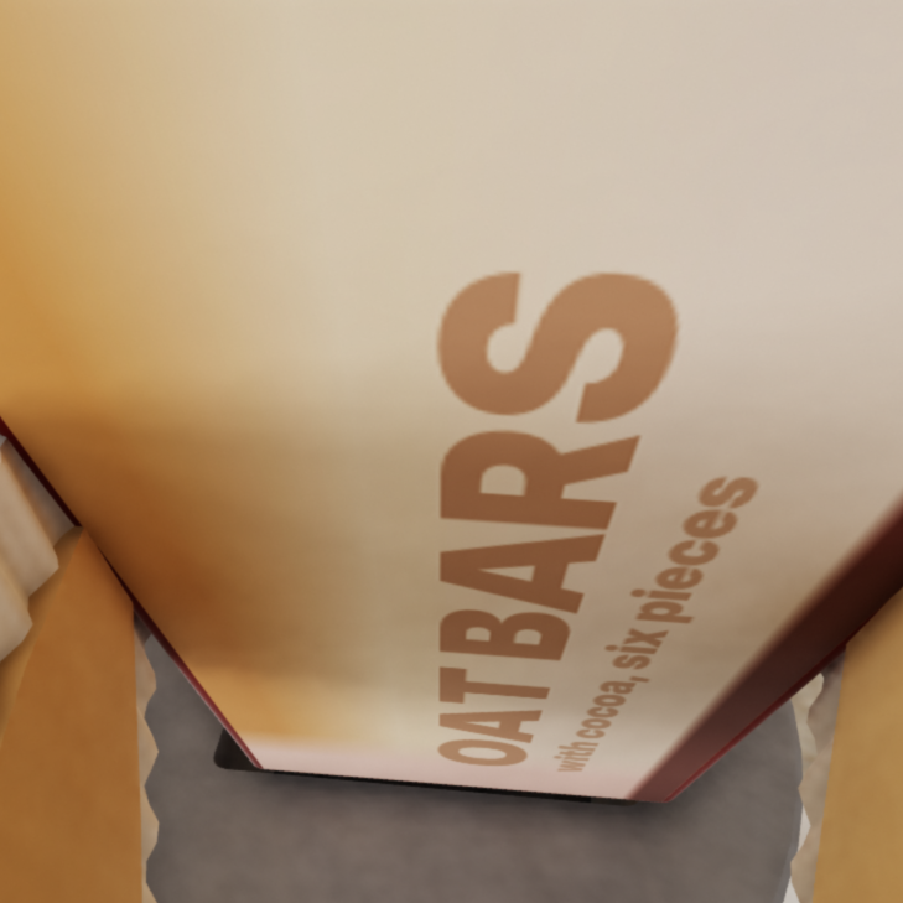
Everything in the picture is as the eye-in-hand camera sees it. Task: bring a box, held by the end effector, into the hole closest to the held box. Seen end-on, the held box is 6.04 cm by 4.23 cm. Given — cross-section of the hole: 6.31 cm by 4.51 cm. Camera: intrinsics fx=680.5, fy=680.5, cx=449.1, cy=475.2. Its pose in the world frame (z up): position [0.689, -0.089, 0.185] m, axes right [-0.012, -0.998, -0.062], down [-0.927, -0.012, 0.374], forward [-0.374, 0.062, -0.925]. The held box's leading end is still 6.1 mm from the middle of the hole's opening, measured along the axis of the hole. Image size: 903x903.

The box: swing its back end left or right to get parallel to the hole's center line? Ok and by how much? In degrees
0°
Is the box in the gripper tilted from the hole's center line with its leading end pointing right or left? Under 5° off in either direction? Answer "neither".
neither
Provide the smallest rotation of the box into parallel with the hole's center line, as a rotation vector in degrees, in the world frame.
[1, 11, 0]
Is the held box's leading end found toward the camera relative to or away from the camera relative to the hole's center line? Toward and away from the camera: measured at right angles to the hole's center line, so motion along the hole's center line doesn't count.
toward
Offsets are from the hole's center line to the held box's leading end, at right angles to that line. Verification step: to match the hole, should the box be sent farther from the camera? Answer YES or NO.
YES
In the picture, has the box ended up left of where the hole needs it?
No
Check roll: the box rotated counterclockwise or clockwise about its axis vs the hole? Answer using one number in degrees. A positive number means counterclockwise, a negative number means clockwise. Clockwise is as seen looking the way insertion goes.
0
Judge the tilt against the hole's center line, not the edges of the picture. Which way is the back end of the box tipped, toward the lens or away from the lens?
Toward the lens
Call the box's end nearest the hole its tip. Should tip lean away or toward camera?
toward
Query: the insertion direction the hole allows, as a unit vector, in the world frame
[-0.94, 0.06, -0.33]
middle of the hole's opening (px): (437, 654)
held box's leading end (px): (468, 648)
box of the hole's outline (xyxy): [209, 543, 642, 807]
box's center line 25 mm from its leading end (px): (475, 571)
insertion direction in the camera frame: [-0.03, 0.75, 0.66]
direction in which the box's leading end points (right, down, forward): [-0.01, 0.61, 0.79]
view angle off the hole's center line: 34°
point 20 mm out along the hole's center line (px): (439, 578)
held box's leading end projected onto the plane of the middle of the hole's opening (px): (467, 669)
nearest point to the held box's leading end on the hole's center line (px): (438, 633)
